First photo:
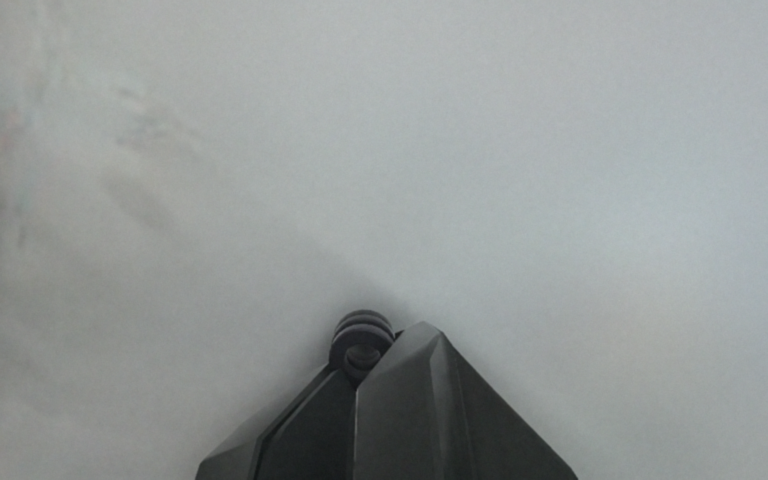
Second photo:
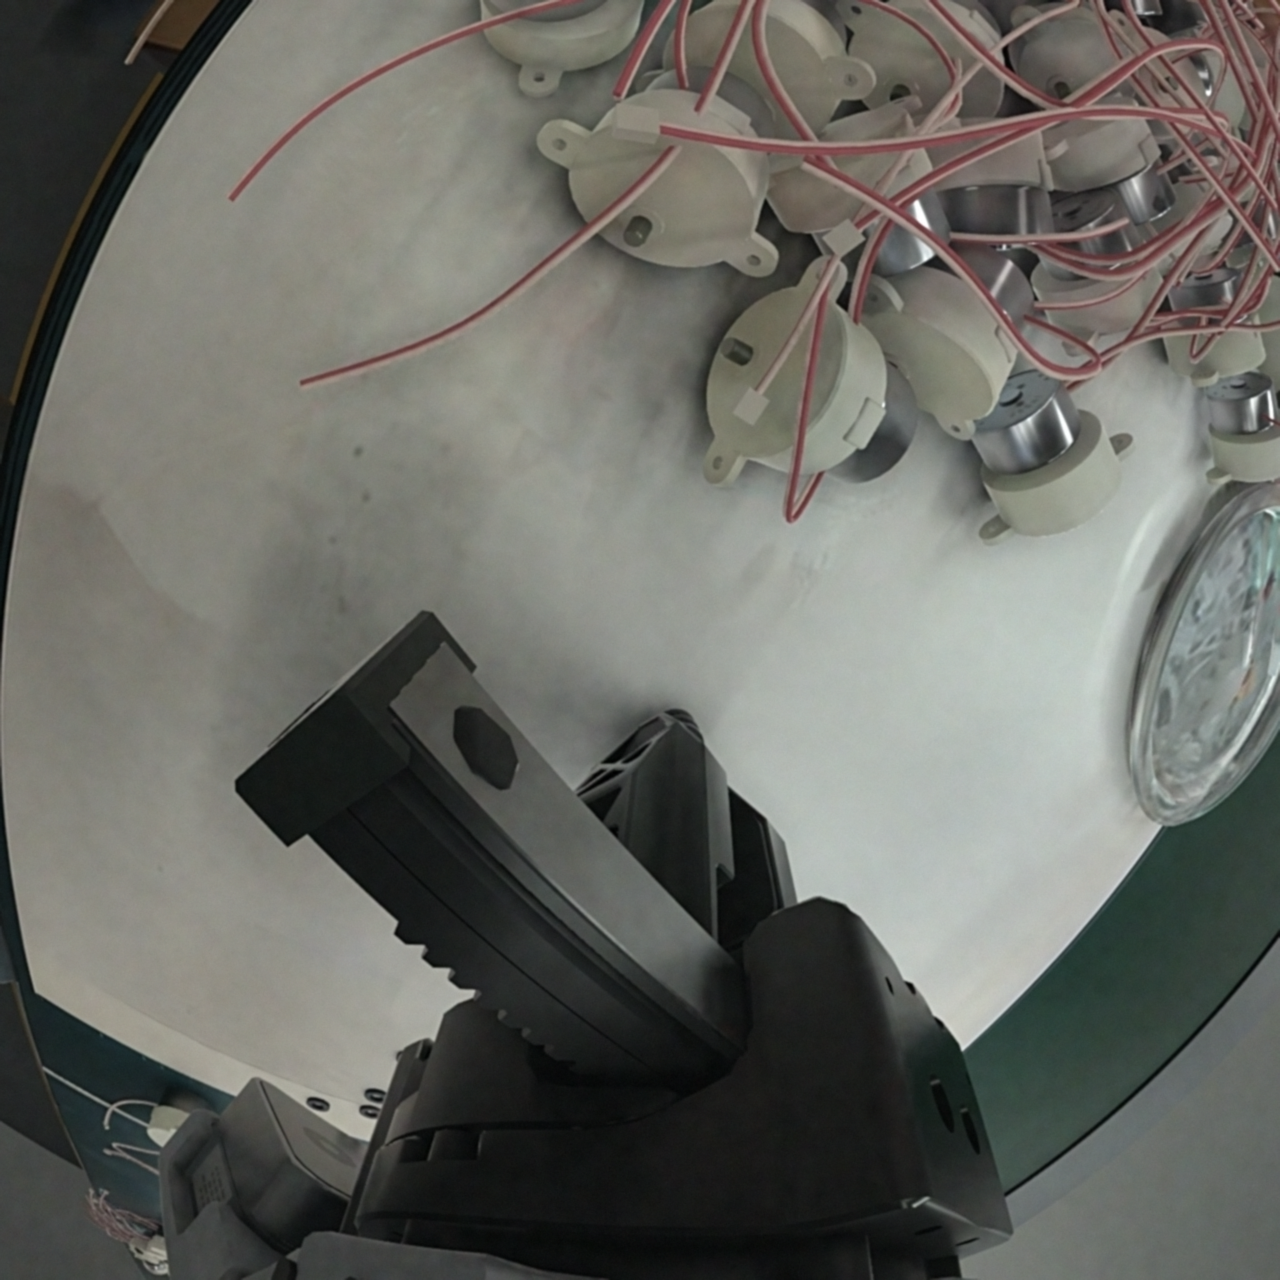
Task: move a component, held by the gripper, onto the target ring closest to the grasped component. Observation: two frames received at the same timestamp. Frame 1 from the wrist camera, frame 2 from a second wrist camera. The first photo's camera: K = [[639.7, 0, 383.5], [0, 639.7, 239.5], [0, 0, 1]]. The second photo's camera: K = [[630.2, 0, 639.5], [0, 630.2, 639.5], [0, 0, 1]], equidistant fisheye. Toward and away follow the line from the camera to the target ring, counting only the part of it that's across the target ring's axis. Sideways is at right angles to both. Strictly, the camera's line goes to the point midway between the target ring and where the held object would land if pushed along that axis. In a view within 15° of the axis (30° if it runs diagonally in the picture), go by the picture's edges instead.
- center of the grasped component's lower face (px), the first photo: (363, 354)
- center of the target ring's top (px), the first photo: (363, 350)
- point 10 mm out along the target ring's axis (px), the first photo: (361, 379)
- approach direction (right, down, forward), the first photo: [0.00, -0.20, 0.98]
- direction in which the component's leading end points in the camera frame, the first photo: [0.07, -0.24, 0.97]
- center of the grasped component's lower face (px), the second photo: (680, 742)
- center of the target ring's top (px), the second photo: (678, 738)
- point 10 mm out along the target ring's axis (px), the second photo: (688, 762)
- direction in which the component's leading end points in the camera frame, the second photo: [-0.10, -0.28, 0.95]
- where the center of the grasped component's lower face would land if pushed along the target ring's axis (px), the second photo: (678, 738)
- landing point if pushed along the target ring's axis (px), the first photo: (364, 350)
